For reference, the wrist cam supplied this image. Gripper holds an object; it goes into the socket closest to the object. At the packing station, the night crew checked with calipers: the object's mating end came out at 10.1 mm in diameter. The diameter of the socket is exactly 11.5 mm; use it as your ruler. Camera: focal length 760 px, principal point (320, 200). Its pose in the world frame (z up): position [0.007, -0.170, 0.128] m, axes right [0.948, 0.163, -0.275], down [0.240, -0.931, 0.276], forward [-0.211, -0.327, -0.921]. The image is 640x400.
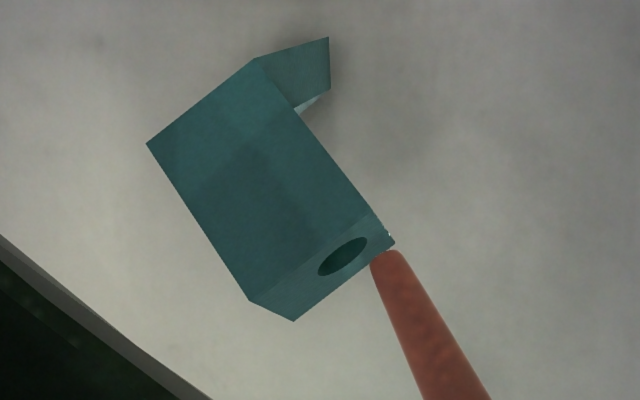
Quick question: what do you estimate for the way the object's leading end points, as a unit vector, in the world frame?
[-0.64, 0.49, -0.59]

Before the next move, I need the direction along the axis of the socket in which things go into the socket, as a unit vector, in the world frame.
[-0.78, 0.47, -0.40]

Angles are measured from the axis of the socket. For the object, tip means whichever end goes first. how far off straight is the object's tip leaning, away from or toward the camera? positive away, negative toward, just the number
+9°

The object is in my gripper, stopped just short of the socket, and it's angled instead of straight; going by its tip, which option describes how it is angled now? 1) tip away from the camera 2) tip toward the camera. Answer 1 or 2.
1

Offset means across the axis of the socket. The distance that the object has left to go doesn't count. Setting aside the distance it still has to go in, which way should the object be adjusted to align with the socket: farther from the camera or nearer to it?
Farther

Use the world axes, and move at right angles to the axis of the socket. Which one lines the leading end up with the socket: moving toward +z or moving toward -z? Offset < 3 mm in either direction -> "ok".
-z

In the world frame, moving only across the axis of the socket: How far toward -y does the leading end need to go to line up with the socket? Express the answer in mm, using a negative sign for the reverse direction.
8.5

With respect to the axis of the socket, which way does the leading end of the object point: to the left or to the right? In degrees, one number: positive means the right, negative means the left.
10

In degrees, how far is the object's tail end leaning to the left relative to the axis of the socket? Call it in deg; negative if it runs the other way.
10

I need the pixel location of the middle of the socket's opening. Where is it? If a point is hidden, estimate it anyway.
(342, 256)

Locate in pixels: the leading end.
(382, 255)

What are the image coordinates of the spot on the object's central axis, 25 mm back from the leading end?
(446, 382)

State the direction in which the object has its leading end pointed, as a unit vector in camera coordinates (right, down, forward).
[-0.37, -0.78, 0.51]

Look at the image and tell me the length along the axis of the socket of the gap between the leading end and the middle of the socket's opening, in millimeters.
6.8 mm

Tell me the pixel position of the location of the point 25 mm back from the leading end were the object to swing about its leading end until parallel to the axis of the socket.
(472, 371)

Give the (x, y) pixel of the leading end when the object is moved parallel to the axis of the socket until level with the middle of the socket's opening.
(360, 226)
